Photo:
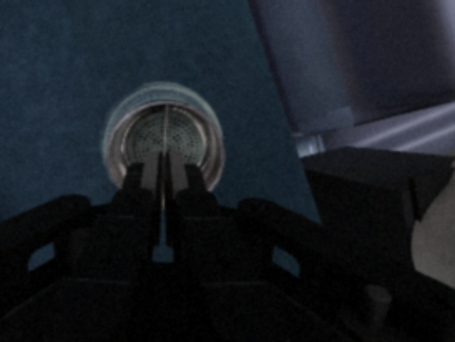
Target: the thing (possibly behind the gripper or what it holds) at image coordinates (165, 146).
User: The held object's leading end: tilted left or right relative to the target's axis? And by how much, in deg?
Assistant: Can't tell exactly from this view: probably between 11° left and 20° right. A closer look or another angle would help.
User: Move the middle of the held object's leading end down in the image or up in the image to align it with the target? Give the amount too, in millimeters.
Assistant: up, 0.1 mm
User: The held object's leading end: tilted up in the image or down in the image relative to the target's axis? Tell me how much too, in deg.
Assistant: Can't tell exactly from this view: probably between 30° up and 0°. A closer look or another angle would help.
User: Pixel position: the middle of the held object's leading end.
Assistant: (165, 147)
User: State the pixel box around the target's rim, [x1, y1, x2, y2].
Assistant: [111, 92, 217, 198]
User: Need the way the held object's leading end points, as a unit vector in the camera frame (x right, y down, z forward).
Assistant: [0.00, -0.38, 0.92]
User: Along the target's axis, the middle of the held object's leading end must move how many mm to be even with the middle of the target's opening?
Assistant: Hard to tell from nearly end-on: about 4 to 24 mm. A look from the side would help.
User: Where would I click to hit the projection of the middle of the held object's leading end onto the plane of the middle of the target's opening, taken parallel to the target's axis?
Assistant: (163, 146)
